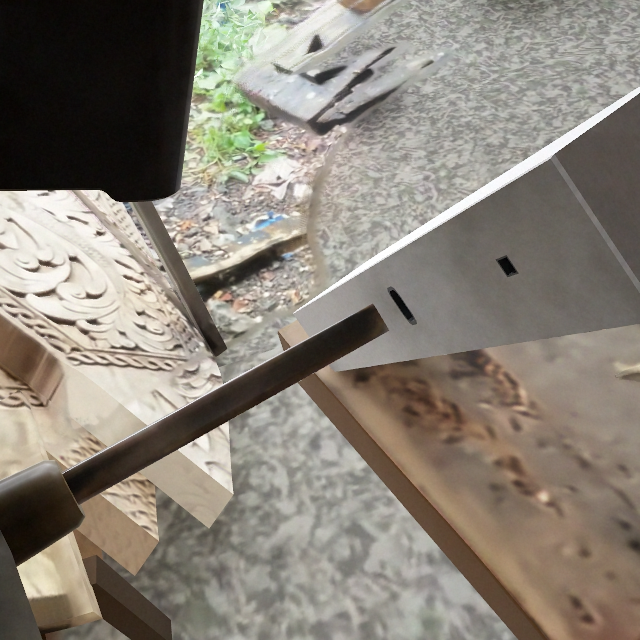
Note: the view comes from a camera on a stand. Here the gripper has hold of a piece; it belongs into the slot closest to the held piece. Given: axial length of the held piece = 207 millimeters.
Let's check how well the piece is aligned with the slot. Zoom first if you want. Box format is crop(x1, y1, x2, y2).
crop(290, 260, 440, 410)
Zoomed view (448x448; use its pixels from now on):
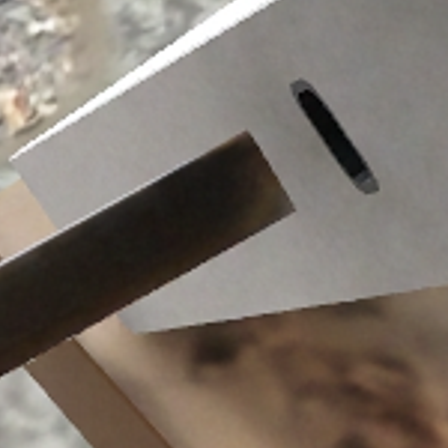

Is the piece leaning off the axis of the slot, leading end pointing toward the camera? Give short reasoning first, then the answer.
If it were straight, the piece would be seen about 70° from end-on
It's seen about 65° from end-on
Its tail end leans 70 - 65 = 5° toward the camera, so its leading end points away from the camera
Final answer: no

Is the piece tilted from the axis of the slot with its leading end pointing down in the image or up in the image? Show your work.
Leading end at (271, 170)
20 mm back along its center line: (93, 268)
If it were straight, that would be at (102, 294)
The difference has a component of 25.7 px up in the image
At about 11.15 px/mm, that's 25.7 / 11.15 = 2.3 mm
Its tail end leans asin(2.3 / 20) = 7° that way, so its leading end points down in the image
Final answer: down

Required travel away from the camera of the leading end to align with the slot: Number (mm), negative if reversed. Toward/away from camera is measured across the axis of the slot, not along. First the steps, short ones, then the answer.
Leading end at (271, 170), slot at (334, 137)
Gap along the axis ≈ 7.5 mm
Pushed straight in, it lands at (332, 126)
Its miss has a component of 4.9 px toward the camera
Scale that way ≈ 3.99 px/mm
Offset = 4.9 / 3.99 = 1.2 mm
Final answer: 1.2
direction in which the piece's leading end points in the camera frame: [0.83, -0.44, 0.35]
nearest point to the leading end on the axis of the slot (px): (274, 181)
